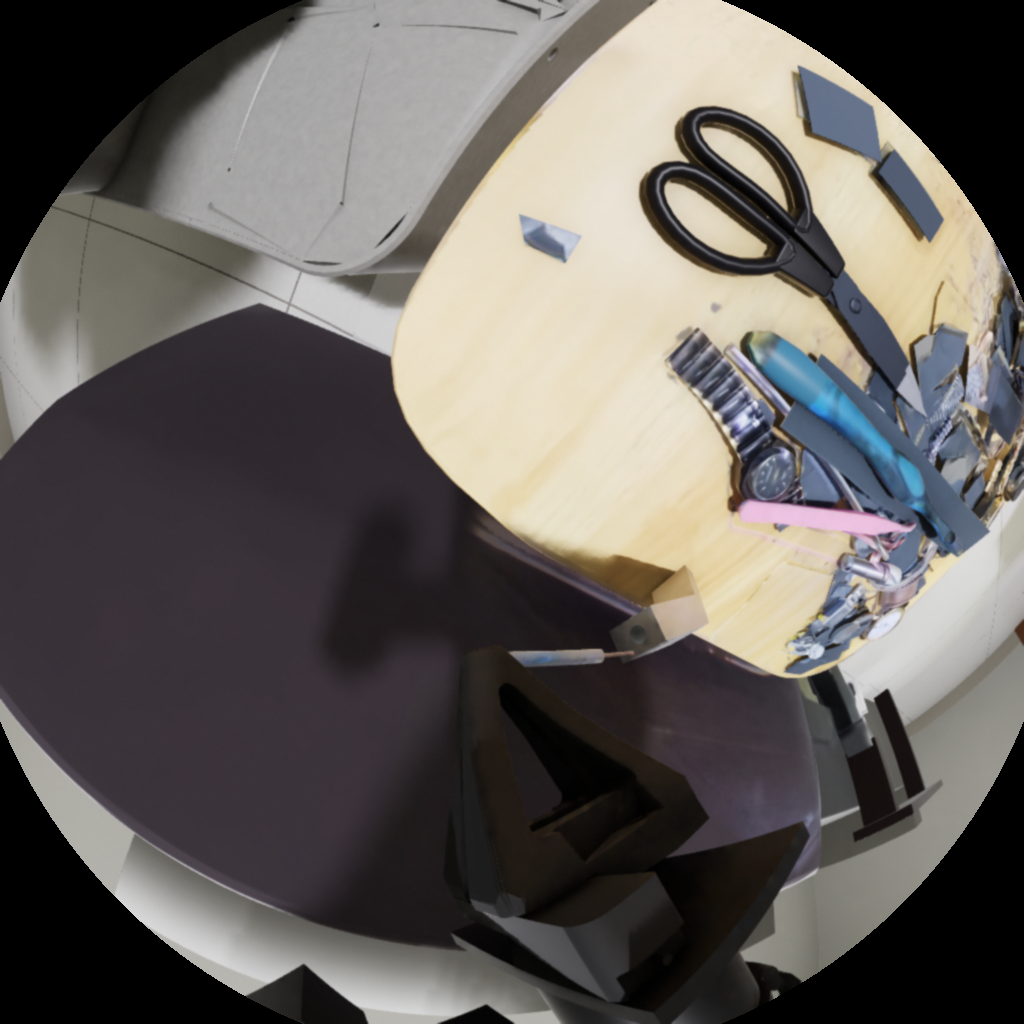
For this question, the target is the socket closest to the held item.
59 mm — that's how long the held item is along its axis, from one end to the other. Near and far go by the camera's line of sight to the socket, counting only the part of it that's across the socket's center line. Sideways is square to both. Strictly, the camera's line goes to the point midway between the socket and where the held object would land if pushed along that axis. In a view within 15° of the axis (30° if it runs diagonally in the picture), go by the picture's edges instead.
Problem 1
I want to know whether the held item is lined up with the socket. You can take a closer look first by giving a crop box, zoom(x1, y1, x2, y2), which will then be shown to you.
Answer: zoom(540, 600, 670, 730)
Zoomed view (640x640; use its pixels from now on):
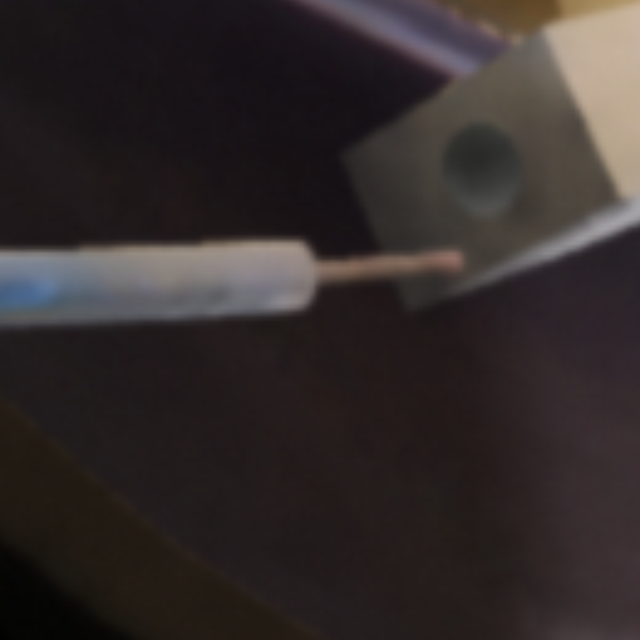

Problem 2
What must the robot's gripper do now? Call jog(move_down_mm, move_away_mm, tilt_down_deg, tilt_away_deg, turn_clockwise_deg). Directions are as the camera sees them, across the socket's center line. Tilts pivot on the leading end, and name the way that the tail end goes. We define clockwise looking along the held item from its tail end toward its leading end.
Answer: jog(-6.7, 2.2, 12, -18, 0)
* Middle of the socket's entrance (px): (481, 169)
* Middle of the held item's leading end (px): (456, 262)
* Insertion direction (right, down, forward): [0.81, 0.06, 0.59]
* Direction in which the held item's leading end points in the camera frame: [0.96, 0.10, 0.26]
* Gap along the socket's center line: 9.7 mm
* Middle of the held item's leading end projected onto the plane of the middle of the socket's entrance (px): (524, 237)
